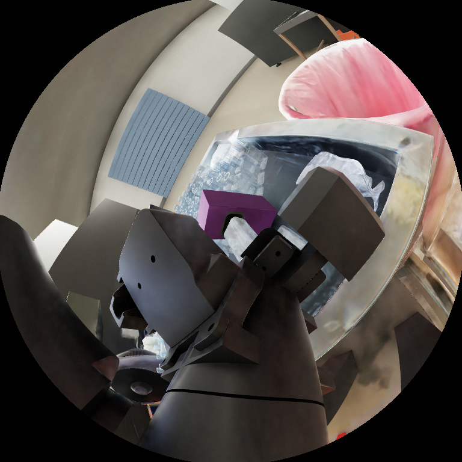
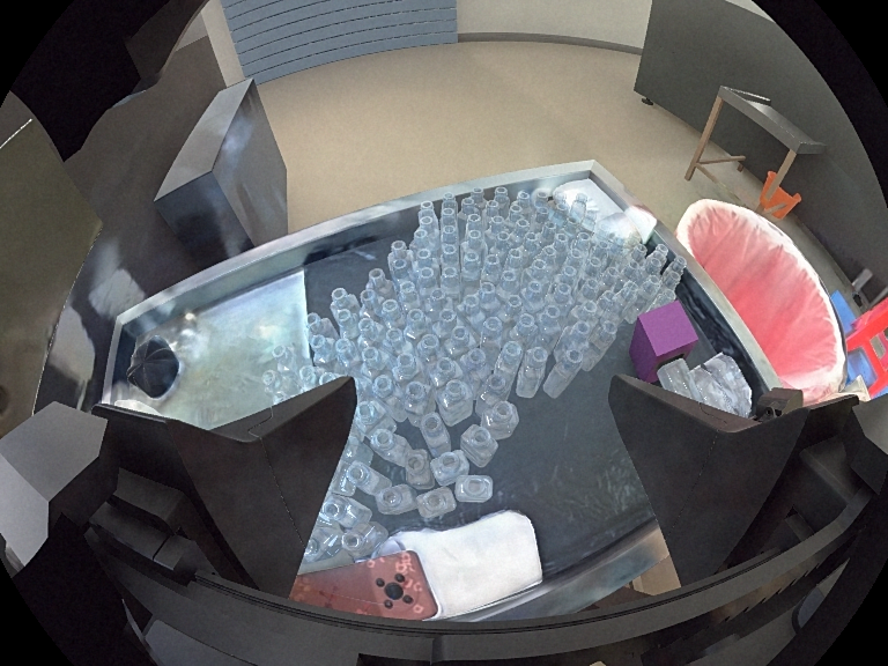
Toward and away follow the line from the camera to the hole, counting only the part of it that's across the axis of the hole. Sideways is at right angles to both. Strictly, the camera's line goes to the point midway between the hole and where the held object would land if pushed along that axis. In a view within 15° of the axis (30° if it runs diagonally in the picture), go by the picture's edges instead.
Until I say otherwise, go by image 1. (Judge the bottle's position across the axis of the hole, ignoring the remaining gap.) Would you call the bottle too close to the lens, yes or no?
No

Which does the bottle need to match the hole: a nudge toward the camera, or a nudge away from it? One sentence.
It needs a nudge toward the camera.

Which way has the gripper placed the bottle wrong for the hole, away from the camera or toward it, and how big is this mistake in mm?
Away from the camera, 2.8 mm.

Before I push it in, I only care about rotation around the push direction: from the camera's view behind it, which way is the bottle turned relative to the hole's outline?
Clockwise

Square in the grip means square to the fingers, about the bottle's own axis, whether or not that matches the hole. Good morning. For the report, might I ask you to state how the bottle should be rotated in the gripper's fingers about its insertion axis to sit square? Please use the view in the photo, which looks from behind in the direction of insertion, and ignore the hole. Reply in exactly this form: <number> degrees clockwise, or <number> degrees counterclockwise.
14 degrees clockwise

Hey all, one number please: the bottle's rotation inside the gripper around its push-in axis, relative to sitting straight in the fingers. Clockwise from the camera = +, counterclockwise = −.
-14°

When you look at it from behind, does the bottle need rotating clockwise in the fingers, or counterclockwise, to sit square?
clockwise

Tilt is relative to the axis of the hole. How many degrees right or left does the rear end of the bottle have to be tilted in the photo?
4° left.

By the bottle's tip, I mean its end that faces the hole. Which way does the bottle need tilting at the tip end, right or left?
Right

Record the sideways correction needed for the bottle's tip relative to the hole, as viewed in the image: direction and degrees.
Right, 4°
